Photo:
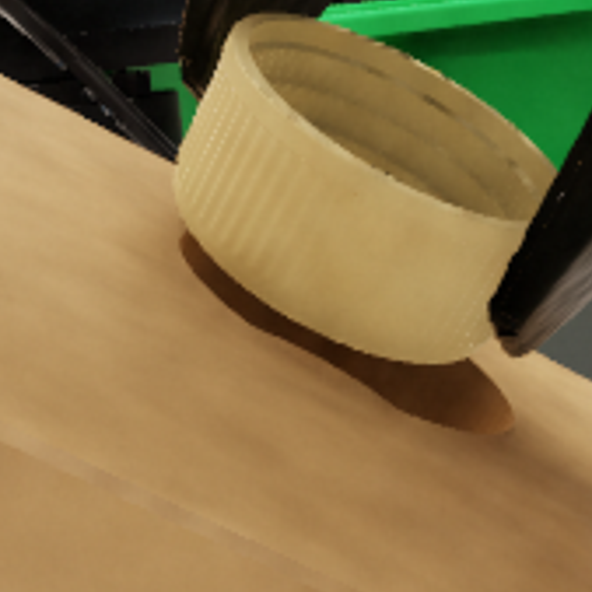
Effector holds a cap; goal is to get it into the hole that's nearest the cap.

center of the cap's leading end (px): (329, 260)
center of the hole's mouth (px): (349, 326)
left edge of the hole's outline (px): (184, 232)
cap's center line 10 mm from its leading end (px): (386, 156)
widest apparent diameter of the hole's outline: 379 px
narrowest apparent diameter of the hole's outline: 96 px
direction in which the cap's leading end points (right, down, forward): [-0.42, 0.70, 0.58]
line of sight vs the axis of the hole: 75.8°
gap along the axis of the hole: 4.0 mm
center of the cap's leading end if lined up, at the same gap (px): (373, 285)

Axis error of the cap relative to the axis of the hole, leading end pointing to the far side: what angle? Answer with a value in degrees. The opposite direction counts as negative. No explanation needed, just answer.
10.0
